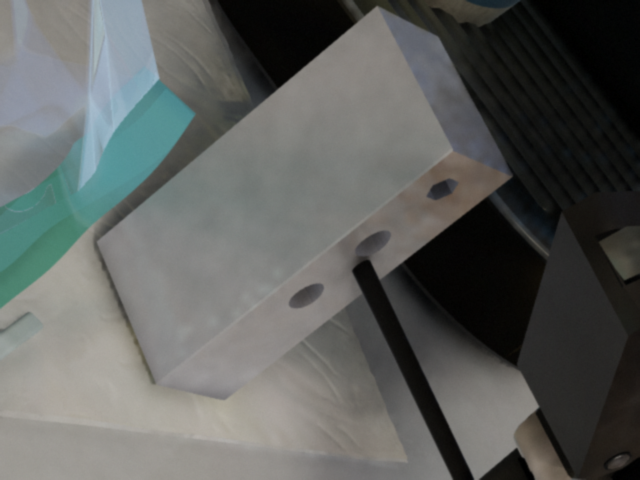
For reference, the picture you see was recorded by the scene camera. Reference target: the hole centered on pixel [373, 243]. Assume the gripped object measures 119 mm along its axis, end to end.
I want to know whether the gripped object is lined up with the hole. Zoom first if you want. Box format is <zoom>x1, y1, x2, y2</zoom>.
<zoom>250, 200, 470, 420</zoom>
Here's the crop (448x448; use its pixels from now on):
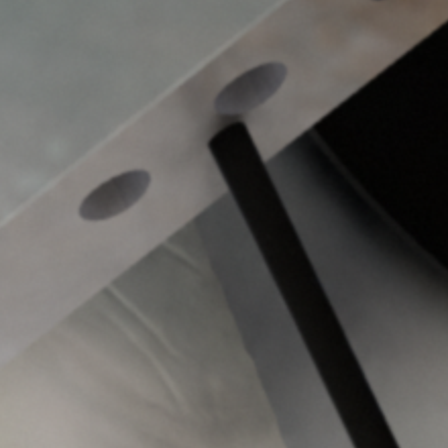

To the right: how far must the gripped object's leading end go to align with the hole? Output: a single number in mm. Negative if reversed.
4.7

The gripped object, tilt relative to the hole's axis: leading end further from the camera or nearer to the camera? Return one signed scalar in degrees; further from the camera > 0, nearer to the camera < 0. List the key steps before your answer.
Leading end at [227, 135]
30 mm back along its center line: [334, 358]
If it were straight, that would be at [336, 359]
The difference has a component of 1.4 px nearer to the camera
At about 3.86 px/mm, that's 1.4 / 3.86 = 0.4 mm
Its back end leans asin(0.4 / 30) = 1° that way, so its leading end points further from the camera
So: 1

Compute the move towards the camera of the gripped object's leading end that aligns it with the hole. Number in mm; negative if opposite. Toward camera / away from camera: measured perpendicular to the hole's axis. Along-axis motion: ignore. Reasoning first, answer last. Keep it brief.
Leading end at [227, 135], hole at [251, 88]
Gap along the axis ≈ 0.3 mm
Pushed straight in, it lands at [226, 133]
Its miss has a component of 28.9 px further from the camera
Scale that way ≈ 4.24 px/mm
Offset = 28.9 / 4.24 = 6.8 mm
So: 6.8

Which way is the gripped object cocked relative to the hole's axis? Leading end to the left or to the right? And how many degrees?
0°
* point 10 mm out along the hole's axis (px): [288, 162]
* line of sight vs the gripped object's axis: 62°
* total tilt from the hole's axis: 1°
